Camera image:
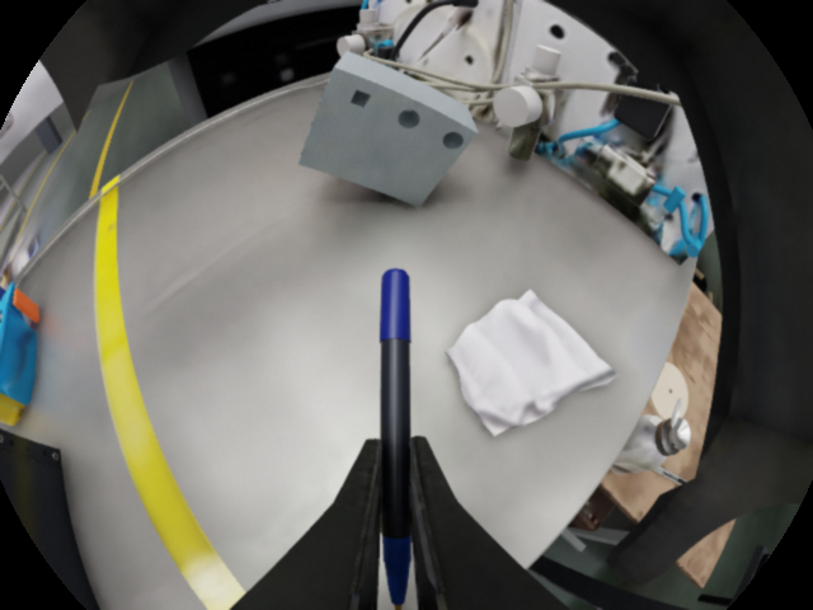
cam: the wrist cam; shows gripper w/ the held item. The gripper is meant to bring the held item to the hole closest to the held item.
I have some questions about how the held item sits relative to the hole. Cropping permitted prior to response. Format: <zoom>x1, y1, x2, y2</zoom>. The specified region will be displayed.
<zoom>170, 50, 550, 430</zoom>
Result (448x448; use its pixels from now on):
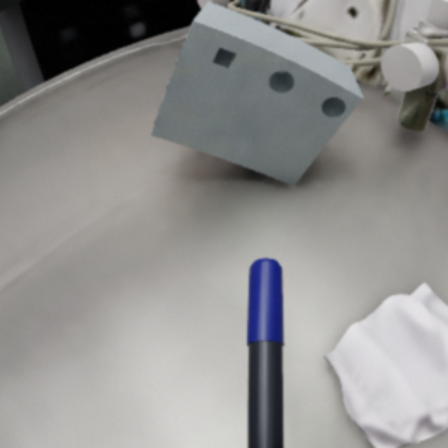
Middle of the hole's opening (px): (281, 82)
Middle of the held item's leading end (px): (265, 264)
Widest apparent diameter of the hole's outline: 26 px
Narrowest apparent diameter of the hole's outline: 22 px
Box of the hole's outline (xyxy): [268, 70, 294, 92]
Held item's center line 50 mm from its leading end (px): (265, 416)
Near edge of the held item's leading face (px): (265, 256)
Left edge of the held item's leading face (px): (250, 264)
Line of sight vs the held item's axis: 63 deg
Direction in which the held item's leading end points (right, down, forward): [-0.01, -0.93, 0.37]
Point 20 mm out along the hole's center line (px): (282, 96)
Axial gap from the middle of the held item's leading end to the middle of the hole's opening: 133.6 mm
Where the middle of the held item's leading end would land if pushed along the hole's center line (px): (270, 86)
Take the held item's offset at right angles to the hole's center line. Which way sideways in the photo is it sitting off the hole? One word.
left
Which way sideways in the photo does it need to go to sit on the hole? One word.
right
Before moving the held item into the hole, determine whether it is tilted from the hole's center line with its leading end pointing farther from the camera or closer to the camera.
Closer
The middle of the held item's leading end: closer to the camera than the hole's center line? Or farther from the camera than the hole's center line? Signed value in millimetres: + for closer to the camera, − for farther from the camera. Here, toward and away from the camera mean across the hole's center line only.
-3.3
